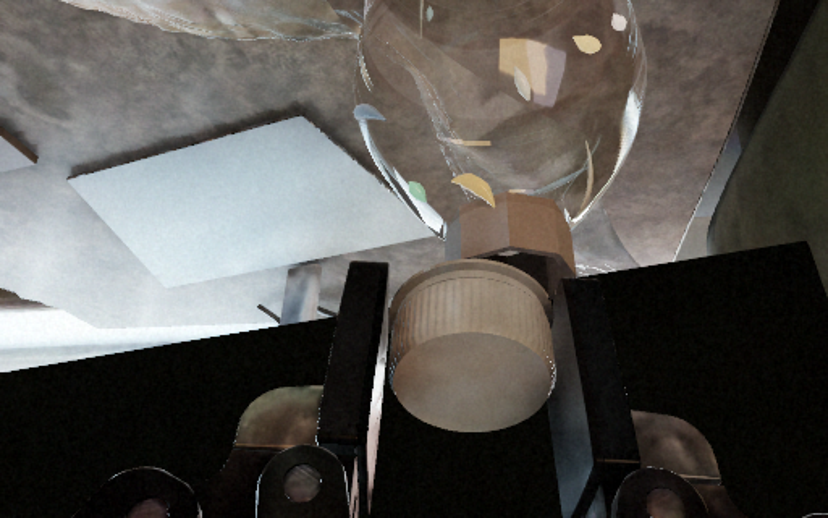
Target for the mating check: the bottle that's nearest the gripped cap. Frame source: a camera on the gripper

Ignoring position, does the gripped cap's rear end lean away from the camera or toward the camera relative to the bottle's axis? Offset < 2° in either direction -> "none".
toward
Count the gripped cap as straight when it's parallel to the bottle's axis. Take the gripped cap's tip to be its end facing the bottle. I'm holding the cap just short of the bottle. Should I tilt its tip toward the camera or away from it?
Toward the camera.
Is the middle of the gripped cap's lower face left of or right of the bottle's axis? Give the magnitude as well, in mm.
left, 7.8 mm
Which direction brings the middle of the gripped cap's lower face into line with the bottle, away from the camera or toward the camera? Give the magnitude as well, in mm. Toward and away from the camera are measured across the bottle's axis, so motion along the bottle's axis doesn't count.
toward, 1.5 mm
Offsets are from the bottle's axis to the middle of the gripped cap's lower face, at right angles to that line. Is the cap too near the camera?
No
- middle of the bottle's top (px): x=510, y=280
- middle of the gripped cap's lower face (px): x=470, y=319
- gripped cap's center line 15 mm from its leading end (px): x=471, y=383
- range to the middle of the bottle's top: 12.9 cm
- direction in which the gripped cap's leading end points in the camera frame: [0.05, -0.65, 0.75]
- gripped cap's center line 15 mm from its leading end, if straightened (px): x=473, y=396
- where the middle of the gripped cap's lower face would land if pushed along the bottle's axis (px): x=469, y=285
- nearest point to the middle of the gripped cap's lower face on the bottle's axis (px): x=512, y=314
